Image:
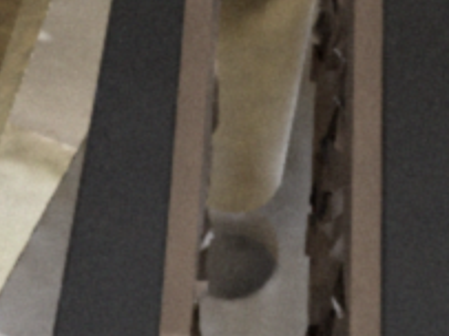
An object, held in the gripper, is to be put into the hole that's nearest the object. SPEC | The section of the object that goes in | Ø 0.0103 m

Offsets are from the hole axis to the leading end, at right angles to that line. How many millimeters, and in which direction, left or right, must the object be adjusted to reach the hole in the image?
1.3 mm, left

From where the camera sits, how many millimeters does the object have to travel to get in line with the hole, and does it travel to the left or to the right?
1.3 mm, to the left

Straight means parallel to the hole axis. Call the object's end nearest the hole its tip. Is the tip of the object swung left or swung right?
It's swung left.

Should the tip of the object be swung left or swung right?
It should be swung right.

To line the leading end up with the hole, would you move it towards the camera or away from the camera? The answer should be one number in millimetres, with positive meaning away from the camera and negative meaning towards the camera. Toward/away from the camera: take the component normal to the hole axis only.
-6.7

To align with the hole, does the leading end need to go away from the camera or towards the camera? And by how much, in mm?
Towards, 6.7 mm

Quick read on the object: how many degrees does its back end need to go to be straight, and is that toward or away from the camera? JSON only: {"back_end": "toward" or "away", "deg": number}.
{"back_end": "toward", "deg": 6}

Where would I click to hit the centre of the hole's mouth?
(228, 249)

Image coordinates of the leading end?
(233, 172)

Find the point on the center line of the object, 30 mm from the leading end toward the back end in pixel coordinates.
(254, 27)

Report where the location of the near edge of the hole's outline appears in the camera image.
(232, 300)

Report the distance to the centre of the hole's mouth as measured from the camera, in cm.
20.6 cm

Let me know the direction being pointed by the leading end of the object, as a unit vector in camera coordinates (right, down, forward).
[-0.04, 0.59, 0.81]

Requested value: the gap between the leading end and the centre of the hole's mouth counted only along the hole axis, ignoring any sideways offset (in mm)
5.4 mm

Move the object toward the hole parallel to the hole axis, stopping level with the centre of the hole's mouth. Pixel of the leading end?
(234, 190)
